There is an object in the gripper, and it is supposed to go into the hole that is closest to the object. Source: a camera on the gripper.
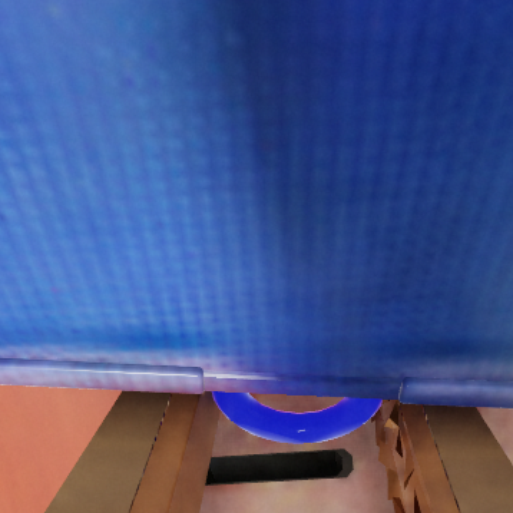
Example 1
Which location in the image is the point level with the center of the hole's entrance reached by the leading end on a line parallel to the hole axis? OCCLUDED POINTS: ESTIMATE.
(300, 471)
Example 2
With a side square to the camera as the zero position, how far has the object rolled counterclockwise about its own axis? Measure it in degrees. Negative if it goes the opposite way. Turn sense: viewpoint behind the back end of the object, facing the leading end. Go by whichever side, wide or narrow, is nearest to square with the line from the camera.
3
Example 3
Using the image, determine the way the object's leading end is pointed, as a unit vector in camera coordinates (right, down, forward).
[-0.04, 0.75, 0.66]
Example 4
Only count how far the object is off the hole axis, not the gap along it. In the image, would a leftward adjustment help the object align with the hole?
Yes
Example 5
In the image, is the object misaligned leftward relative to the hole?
No
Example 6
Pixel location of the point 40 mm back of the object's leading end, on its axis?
(318, 152)
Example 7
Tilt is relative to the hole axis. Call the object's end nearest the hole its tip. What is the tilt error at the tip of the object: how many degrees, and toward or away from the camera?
3° away from the camera
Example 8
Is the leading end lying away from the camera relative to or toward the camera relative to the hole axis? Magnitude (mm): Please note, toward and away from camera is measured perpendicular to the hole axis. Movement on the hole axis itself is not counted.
toward, 1.9 mm
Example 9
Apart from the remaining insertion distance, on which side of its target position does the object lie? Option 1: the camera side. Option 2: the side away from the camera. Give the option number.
1
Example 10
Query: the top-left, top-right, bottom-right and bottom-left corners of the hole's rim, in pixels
(200, 459), (341, 450), (343, 475), (196, 484)
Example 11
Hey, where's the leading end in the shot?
(293, 436)
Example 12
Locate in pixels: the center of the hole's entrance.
(269, 467)
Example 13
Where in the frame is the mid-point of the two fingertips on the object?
(294, 377)
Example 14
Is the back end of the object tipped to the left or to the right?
right
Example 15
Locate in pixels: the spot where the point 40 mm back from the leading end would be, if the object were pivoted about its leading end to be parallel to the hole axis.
(237, 153)
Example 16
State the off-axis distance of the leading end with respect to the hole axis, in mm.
4.7 mm
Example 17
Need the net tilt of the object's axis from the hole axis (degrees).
9 degrees
